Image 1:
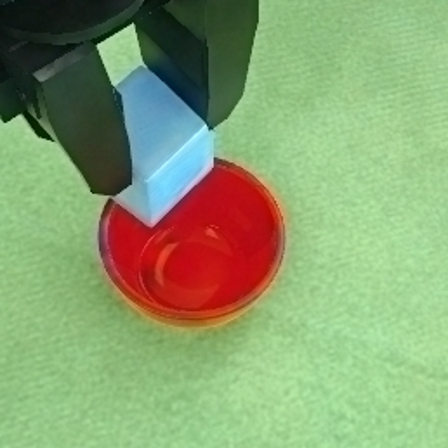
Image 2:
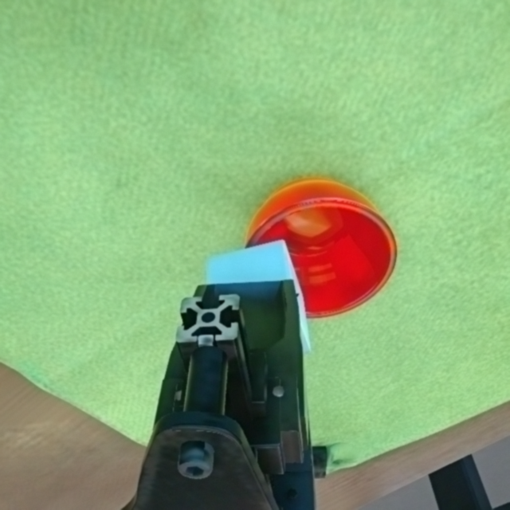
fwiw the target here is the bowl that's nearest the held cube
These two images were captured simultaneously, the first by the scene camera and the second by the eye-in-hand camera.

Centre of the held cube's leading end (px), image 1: [149, 172]
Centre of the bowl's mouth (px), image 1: [193, 233]
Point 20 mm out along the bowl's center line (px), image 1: [194, 195]
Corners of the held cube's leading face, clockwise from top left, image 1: [81, 177], [147, 117], [214, 167], [151, 230]
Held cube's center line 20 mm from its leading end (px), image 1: [144, 128]
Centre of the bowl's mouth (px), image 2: [319, 264]
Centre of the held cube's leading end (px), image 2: [256, 276]
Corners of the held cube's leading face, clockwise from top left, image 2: [206, 256], [283, 237], [303, 295], [231, 311]
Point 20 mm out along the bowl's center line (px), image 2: [330, 312]
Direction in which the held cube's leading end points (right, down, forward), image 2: [-0.05, -0.66, 0.75]
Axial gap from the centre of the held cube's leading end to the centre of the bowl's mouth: 0.31 cm
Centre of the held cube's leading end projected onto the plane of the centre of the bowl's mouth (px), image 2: [255, 269]
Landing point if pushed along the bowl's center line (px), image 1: [149, 178]

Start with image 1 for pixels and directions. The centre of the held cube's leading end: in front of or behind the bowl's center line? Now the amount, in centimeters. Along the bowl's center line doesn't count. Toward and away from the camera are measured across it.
Behind, 1.62 cm

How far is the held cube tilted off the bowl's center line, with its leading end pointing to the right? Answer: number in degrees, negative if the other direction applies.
1

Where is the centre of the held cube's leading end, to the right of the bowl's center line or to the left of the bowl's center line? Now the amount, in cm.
Left, 1.07 cm

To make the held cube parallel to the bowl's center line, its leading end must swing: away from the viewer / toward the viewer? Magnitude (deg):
0 deg
